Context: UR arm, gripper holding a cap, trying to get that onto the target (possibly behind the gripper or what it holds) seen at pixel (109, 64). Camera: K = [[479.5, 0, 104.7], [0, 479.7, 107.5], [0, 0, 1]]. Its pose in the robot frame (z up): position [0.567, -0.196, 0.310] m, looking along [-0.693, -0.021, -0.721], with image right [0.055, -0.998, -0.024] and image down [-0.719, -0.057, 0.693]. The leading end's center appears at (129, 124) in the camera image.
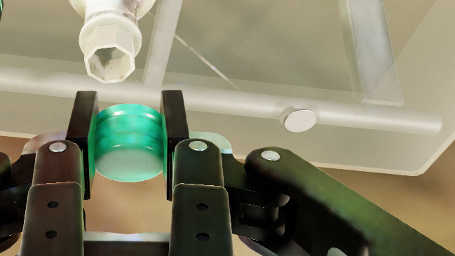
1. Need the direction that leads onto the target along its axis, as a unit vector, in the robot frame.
[0.00, 0.00, -1.00]
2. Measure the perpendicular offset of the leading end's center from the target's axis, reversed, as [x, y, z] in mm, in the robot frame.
[2.4, 7.6, 0.0]
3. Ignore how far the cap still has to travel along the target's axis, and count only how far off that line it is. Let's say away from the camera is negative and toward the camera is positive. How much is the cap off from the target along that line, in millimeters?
-2.9 mm
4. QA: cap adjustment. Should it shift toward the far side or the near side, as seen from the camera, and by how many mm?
Near side, 2.9 mm
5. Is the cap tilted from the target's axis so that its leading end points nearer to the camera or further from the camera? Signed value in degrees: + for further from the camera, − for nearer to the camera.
-10
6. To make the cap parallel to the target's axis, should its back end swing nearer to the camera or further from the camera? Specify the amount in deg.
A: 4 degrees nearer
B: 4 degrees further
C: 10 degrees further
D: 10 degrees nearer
D
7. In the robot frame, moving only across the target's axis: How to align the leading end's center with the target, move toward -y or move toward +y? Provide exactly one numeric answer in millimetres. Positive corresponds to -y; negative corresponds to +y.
-7.6
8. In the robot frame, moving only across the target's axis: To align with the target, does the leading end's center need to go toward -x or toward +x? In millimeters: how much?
+x, 2.4 mm
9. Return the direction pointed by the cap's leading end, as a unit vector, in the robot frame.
[0.17, 0.01, -0.99]
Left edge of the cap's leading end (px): (92, 124)
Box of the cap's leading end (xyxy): [92, 102, 165, 144]
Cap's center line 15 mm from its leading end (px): (129, 161)
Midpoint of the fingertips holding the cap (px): (129, 117)
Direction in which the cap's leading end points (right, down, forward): [0.03, -0.80, 0.60]
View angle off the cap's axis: 55 degrees
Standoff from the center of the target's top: 30.1 mm
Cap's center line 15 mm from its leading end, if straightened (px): (129, 157)
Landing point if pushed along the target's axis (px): (128, 70)
